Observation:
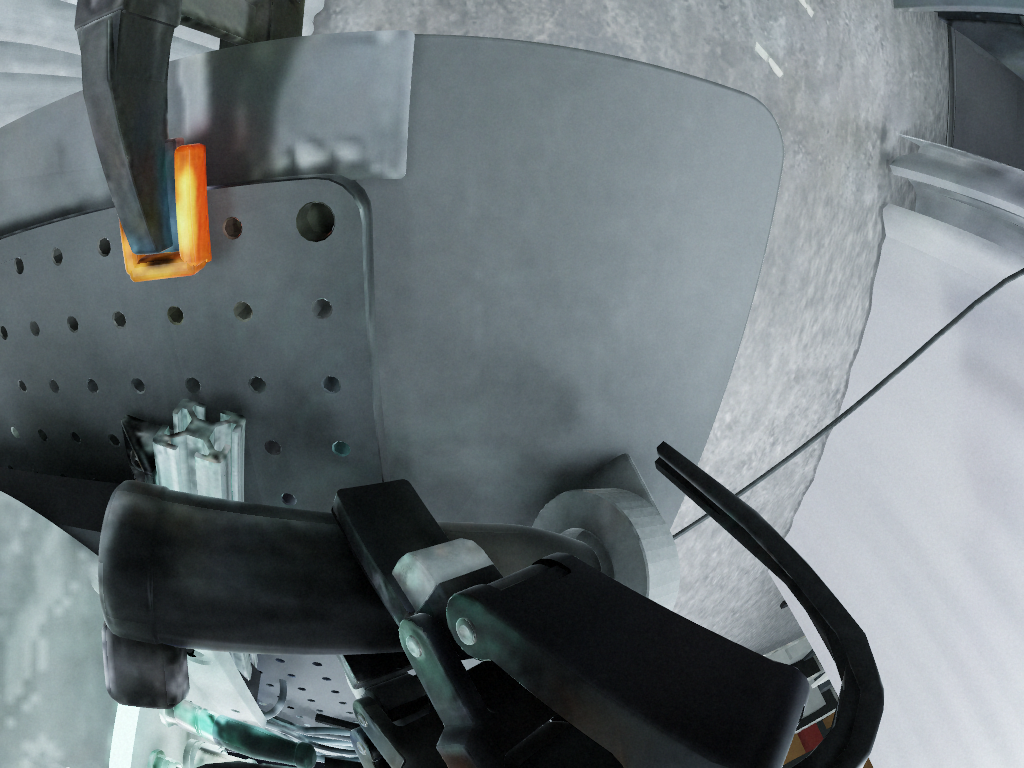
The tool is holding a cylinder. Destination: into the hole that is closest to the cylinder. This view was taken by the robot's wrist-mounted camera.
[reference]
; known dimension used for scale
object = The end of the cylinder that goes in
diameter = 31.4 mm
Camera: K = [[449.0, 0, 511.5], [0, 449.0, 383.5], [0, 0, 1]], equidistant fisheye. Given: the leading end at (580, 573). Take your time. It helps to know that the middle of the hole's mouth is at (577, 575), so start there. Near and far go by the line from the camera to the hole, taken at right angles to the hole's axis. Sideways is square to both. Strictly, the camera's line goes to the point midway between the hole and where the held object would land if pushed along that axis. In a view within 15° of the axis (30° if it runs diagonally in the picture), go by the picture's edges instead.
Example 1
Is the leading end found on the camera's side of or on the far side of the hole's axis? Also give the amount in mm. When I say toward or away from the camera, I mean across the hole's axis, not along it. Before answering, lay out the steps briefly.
Leading end at (580, 573), hole at (577, 575)
Gap along the axis ≈ 1.2 mm
Pushed straight in, it lands at (582, 573)
Its miss has a component of 4.8 px towards the camera
Scale that way ≈ 1.84 px/mm
Offset = 4.8 / 1.84 = 2.6 mm
Final answer: Camera's side, 2.6 mm
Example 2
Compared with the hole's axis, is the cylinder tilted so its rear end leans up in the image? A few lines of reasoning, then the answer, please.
Leading end at (580, 573)
50 mm back along its center line: (462, 583)
If it were straight, that would be at (463, 592)
The difference has a component of 9.5 px up in the image
At about 3.16 px/mm, that's 9.5 / 3.16 = 3.0 mm
Its rear end leans asin(3.0 / 50) = 3° that way, so its leading end points down in the image
Final answer: Yes
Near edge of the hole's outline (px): (613, 567)
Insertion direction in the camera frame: [0.81, 0.13, 0.58]
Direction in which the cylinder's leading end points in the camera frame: [0.81, 0.19, 0.55]
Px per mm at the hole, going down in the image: 2.6
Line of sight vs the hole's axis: 46°
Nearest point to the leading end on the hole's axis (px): (575, 575)
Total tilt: 3°
